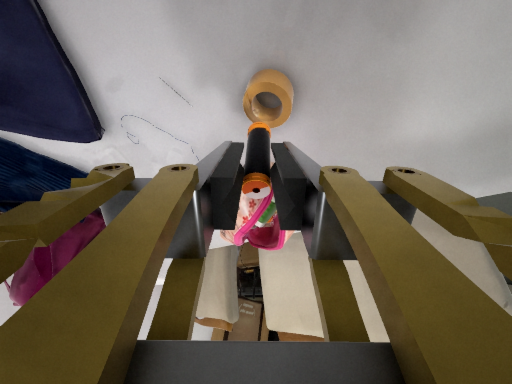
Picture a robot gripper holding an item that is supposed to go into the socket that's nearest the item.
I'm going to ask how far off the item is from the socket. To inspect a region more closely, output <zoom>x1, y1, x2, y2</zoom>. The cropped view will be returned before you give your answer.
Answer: <zoom>170, 70, 320, 220</zoom>
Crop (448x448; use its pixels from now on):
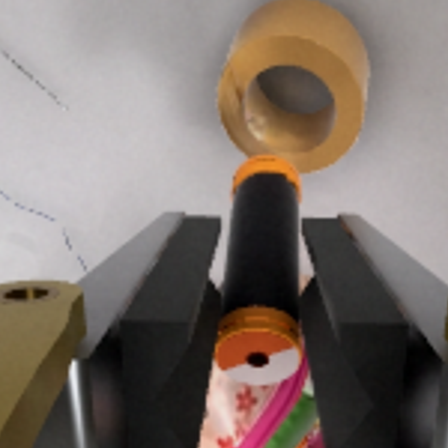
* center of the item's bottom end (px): [266, 184]
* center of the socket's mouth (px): [289, 111]
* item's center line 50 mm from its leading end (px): [259, 328]
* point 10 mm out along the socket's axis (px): [284, 132]
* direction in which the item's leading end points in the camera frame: [0.04, -0.78, 0.63]
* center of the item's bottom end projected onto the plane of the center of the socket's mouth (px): [286, 102]
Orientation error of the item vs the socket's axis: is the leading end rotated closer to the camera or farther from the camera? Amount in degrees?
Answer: farther, 6 degrees
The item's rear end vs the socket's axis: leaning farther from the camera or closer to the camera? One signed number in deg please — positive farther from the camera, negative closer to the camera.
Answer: -6
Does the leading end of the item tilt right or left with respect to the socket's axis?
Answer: left
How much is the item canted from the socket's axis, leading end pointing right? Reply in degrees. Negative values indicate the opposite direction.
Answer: -6
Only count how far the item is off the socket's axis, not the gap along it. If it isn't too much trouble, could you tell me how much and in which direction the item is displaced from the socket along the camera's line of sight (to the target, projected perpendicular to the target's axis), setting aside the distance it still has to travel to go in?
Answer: 2.8 mm toward the camera
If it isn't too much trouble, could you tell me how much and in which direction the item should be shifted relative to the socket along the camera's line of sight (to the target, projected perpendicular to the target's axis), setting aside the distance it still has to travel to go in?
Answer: 2.8 mm away from the camera
